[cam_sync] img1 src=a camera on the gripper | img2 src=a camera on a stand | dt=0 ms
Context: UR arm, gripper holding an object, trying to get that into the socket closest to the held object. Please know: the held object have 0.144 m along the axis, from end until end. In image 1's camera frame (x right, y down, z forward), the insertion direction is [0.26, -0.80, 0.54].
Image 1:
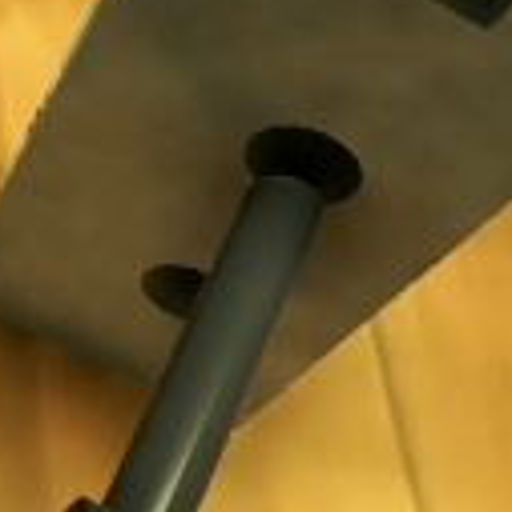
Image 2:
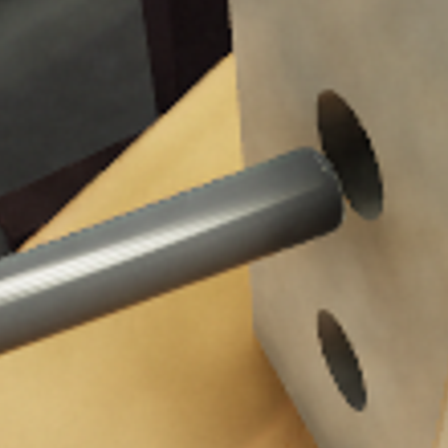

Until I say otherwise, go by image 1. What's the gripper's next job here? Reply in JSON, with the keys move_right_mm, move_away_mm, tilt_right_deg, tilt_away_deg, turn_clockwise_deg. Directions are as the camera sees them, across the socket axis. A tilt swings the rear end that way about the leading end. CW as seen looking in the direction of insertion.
{"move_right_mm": 0.4, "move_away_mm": -3.3, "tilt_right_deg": 5, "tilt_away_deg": -3, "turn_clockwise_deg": 0}
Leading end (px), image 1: [291, 192]
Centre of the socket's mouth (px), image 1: [302, 166]
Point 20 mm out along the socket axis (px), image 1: [266, 279]
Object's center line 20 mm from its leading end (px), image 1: [241, 305]
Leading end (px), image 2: [332, 183]
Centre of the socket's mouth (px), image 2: [348, 156]
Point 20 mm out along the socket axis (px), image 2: [199, 212]
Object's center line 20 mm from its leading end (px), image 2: [182, 240]
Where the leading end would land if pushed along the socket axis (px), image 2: [350, 177]
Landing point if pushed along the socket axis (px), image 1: [295, 179]
